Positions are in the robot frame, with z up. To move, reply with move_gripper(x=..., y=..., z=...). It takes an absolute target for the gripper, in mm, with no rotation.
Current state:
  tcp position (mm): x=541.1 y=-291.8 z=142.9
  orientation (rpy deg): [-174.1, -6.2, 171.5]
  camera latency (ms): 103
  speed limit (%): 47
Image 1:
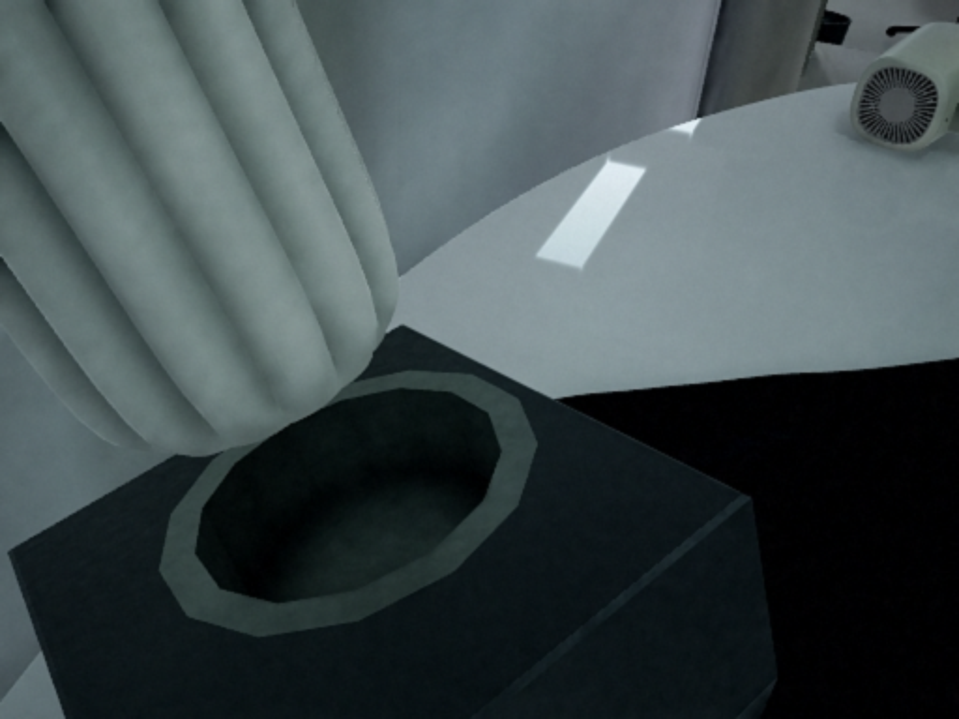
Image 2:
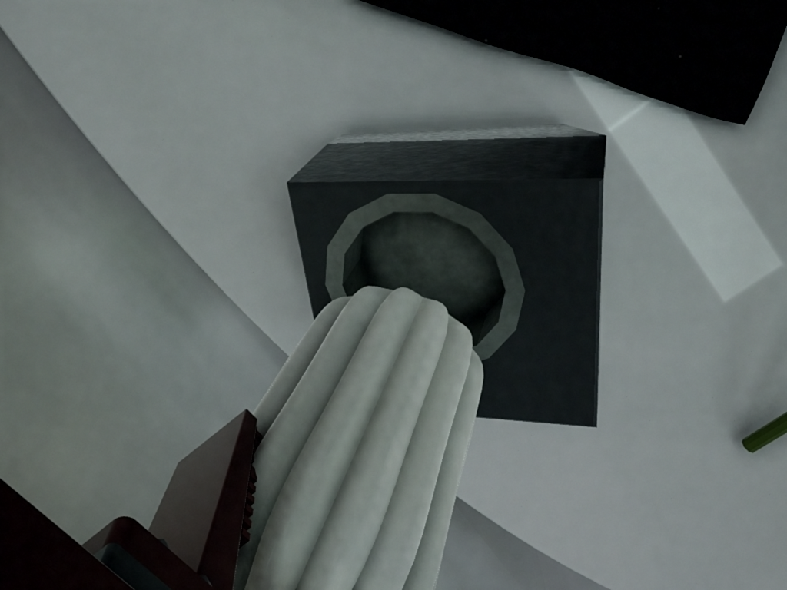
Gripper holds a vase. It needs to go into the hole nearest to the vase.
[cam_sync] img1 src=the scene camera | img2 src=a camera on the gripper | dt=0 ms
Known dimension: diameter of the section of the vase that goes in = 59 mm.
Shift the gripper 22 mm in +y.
move_gripper(x=541.1, y=-269.8, z=142.9)
